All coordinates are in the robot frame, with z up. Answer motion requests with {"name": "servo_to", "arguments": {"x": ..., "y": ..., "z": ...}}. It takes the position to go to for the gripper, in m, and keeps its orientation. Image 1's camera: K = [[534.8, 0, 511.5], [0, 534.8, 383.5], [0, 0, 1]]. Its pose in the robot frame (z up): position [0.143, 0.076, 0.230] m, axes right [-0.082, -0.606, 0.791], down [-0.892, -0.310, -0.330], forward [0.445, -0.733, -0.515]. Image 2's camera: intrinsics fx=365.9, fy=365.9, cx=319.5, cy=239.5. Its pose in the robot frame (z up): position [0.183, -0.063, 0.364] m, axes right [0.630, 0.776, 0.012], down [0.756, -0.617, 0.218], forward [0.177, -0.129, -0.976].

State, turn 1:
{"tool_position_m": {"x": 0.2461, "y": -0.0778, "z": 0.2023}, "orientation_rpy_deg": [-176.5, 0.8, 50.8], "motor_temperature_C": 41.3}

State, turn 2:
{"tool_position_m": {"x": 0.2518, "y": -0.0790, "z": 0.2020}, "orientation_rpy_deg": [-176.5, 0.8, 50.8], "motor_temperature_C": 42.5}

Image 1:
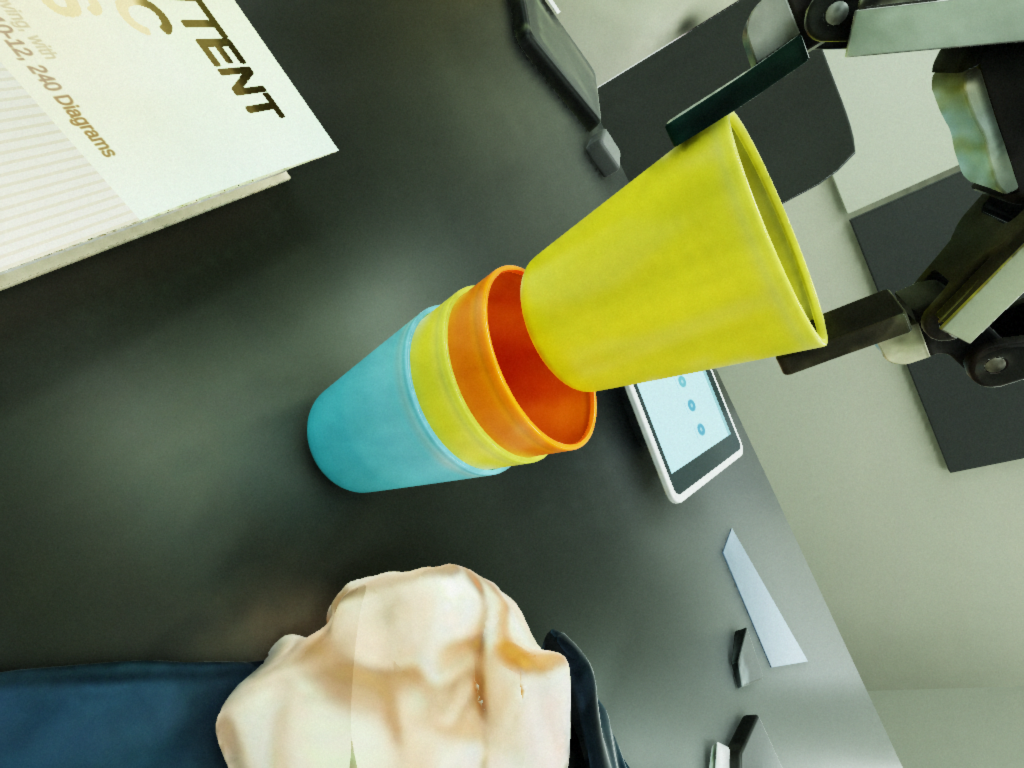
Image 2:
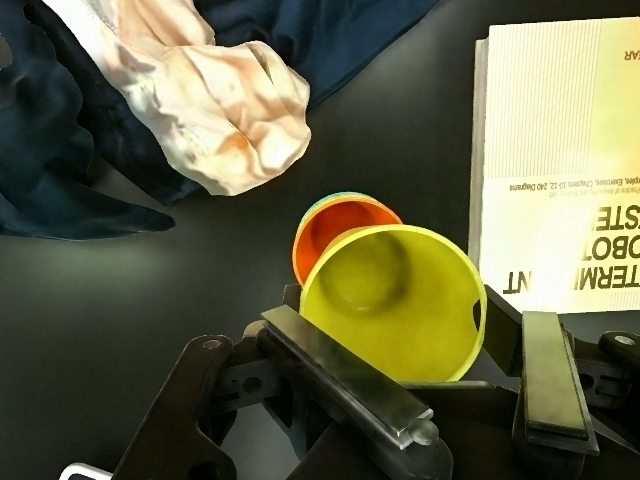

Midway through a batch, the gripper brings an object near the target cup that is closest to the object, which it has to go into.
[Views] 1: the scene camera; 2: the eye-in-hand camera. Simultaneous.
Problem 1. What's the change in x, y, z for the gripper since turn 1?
{"x": 0.0057, "y": -0.0012, "z": -0.0003}
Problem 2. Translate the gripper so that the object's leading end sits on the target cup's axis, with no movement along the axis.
{"name": "servo_to", "arguments": {"x": 0.2427, "y": -0.0799, "z": 0.2020}}
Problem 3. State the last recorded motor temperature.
42.5 C
